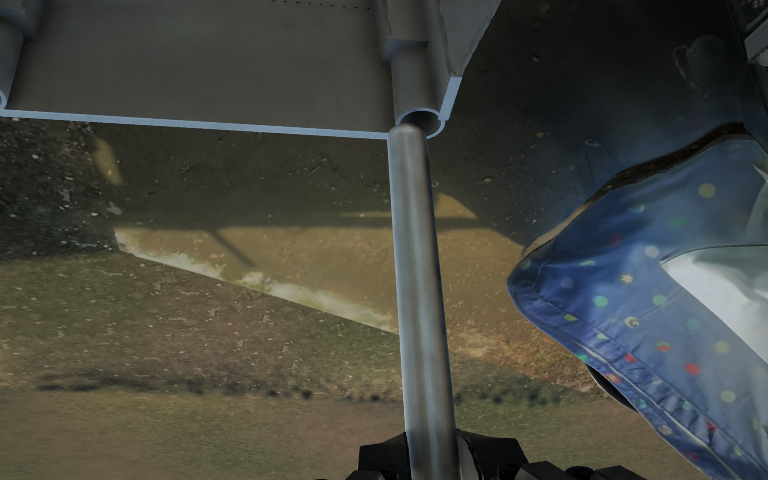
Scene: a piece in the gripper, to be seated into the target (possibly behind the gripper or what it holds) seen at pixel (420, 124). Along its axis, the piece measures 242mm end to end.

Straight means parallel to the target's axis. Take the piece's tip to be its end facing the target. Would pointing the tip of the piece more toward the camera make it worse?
No
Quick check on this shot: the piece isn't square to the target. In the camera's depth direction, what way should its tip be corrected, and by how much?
Toward the camera, 4°
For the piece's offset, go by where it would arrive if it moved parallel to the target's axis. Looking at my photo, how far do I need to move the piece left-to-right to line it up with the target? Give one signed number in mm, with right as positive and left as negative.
+5 mm
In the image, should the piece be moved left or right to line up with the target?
Right
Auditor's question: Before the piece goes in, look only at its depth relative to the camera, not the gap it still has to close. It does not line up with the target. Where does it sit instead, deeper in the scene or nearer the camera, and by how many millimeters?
Nearer the camera, 2 mm
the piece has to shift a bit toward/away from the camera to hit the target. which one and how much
away, 2 mm
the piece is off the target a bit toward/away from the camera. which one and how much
toward, 2 mm
